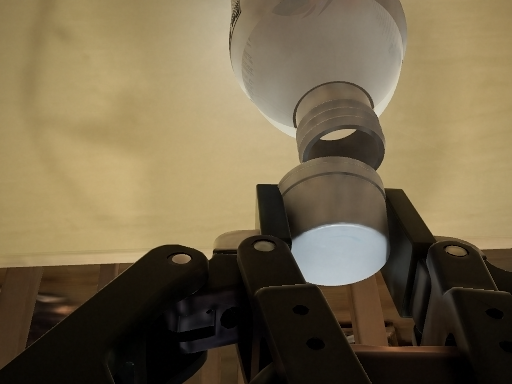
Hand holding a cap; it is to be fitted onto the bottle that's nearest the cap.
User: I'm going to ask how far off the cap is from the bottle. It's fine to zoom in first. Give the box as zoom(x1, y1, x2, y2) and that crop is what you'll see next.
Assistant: zoom(190, 120, 410, 340)
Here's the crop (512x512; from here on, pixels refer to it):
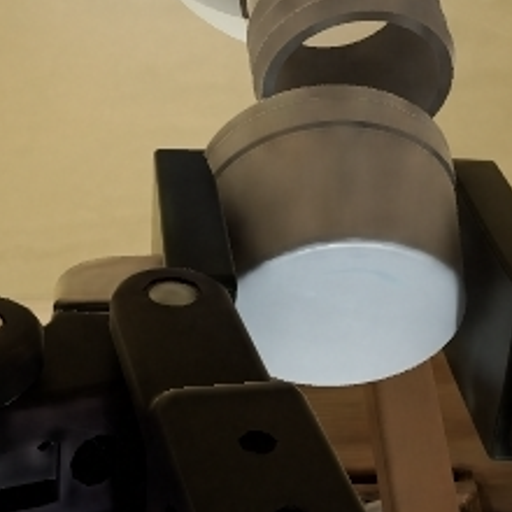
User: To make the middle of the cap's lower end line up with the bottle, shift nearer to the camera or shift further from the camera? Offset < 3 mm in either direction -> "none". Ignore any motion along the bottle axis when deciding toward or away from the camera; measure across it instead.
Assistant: nearer
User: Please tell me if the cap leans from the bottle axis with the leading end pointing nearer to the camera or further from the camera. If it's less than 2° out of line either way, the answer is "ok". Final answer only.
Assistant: ok
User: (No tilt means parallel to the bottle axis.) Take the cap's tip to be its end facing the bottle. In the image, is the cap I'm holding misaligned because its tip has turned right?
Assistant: Yes
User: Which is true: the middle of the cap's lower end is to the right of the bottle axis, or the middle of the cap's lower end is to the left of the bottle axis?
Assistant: left
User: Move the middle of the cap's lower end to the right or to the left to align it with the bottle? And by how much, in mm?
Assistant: 6.7 mm right
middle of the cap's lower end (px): (322, 175)
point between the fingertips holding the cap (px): (315, 222)
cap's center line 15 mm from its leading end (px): (334, 265)
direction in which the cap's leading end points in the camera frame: [-0.01, -0.73, 0.68]
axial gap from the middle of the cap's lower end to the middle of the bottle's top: 8.5 mm
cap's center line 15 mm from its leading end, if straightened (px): (339, 262)
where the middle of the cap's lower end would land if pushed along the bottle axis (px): (314, 130)
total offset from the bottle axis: 9.1 mm
